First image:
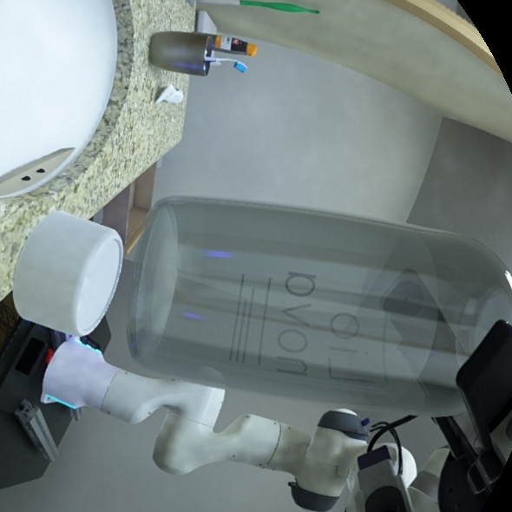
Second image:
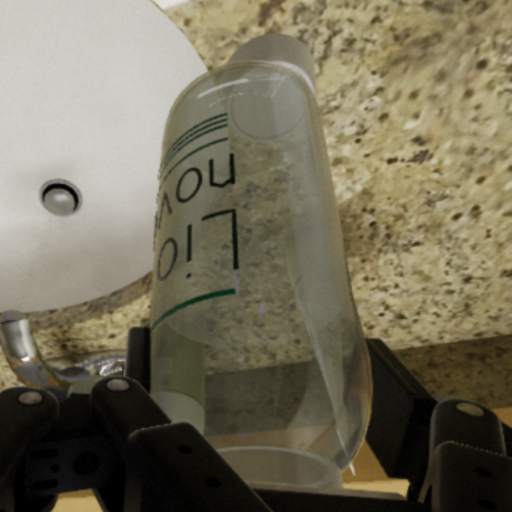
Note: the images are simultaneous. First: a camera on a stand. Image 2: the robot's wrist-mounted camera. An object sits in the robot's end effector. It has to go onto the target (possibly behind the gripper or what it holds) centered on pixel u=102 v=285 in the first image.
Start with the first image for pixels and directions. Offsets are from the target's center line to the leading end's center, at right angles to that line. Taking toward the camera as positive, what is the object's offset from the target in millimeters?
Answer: -10 mm
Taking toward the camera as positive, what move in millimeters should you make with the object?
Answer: 10 mm
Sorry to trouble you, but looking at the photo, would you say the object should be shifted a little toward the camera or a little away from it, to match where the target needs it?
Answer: toward
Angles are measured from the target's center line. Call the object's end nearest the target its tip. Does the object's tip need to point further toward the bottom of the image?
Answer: No
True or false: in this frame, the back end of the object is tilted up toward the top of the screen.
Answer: True
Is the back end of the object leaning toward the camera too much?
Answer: Yes
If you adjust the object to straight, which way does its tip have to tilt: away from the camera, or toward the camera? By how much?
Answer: Toward the camera, 5 degrees
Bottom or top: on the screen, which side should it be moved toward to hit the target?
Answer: bottom
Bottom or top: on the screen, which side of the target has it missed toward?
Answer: top
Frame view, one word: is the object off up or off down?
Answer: up
